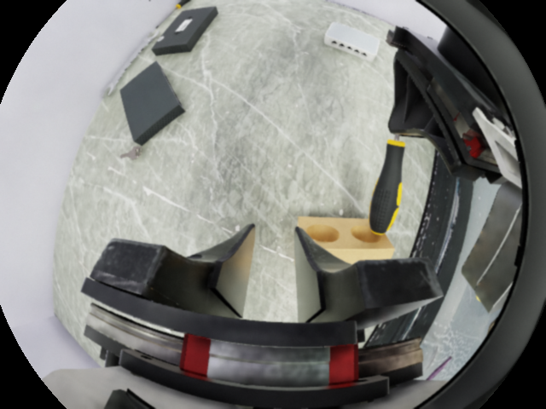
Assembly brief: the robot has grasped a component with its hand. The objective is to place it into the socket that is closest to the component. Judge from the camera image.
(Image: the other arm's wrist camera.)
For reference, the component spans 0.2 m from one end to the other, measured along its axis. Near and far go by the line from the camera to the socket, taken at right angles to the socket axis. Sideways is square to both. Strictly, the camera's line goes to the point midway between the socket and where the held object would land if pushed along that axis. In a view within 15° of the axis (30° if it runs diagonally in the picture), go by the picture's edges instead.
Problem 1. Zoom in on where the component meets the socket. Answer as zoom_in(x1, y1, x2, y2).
zoom_in(300, 120, 440, 260)
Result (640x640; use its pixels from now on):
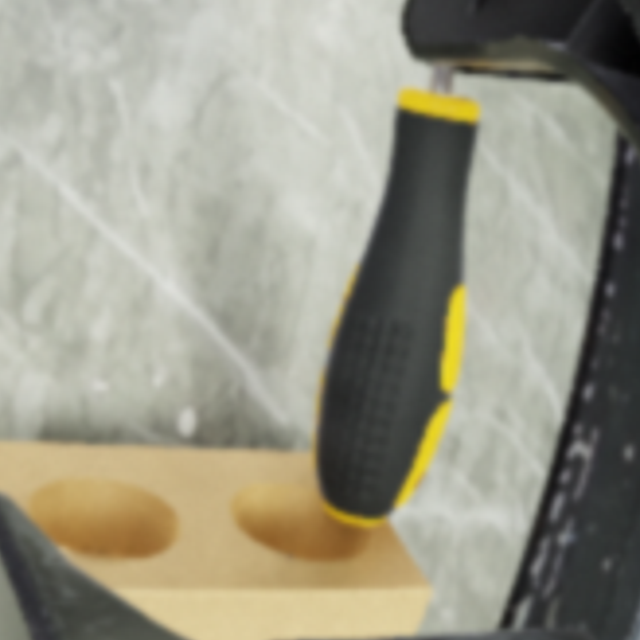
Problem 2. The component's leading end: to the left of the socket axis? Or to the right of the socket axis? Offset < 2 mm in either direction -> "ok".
Right
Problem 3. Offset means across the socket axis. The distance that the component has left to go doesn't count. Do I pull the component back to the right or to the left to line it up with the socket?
left
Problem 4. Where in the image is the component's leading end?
(355, 509)
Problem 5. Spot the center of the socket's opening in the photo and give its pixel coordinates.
(301, 520)
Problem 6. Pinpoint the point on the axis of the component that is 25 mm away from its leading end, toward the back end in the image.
(379, 418)
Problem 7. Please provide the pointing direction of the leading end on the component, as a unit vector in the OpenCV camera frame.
[-0.01, 0.91, 0.42]
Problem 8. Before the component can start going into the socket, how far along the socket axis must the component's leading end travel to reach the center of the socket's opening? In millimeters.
3.0 mm
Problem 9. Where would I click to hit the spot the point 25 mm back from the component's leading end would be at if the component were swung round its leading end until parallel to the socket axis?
(381, 420)
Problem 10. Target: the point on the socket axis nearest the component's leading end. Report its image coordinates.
(304, 509)
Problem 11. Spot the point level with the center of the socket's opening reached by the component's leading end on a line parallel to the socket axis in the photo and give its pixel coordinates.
(351, 519)
